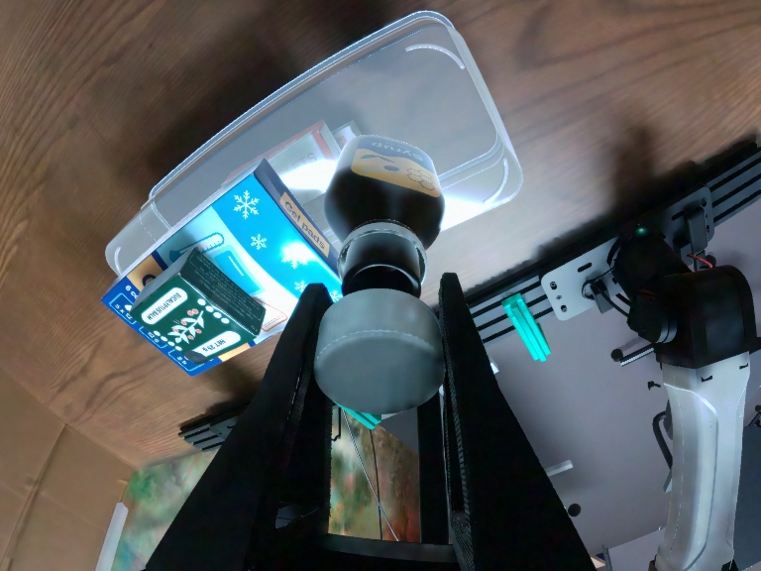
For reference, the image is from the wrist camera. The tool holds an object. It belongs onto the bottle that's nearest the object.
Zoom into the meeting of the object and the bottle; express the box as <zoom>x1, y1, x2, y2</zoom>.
<zoom>250, 110, 510, 370</zoom>
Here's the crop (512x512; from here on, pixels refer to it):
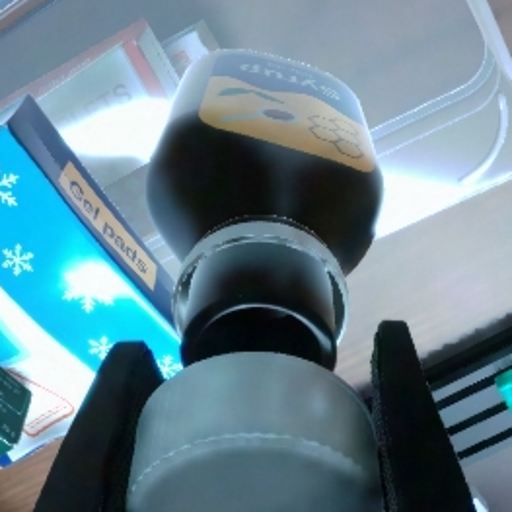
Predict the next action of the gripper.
Move the object 5 mm away from the camera. Then slide it straight on.
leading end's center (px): (256, 447)
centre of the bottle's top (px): (258, 359)
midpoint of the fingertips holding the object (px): (261, 350)
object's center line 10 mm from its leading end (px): (254, 505)
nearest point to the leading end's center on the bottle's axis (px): (253, 474)
